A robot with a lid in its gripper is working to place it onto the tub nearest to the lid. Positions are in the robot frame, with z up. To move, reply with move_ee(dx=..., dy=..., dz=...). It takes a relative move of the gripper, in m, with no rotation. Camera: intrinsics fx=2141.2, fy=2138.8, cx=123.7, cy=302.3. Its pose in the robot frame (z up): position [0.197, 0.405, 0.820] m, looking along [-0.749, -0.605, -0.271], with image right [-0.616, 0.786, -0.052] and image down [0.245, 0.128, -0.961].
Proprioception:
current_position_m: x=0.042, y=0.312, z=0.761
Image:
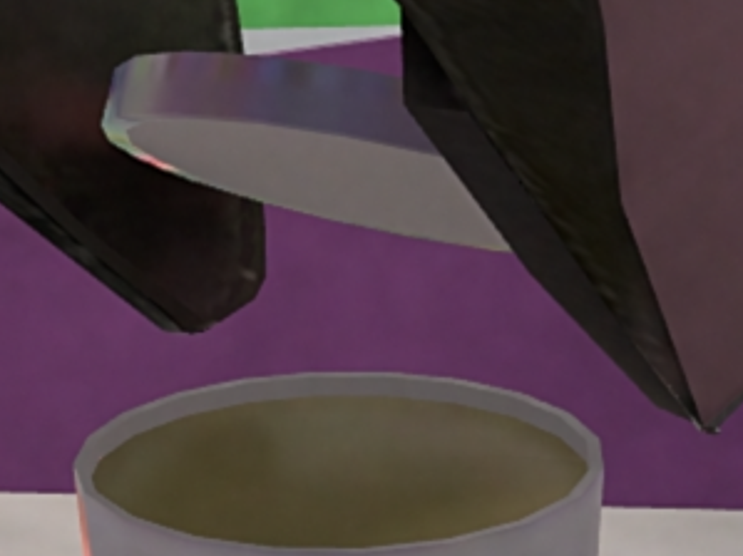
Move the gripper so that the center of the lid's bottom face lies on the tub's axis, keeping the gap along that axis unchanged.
move_ee(dx=0.009, dy=0.001, dz=0.000)
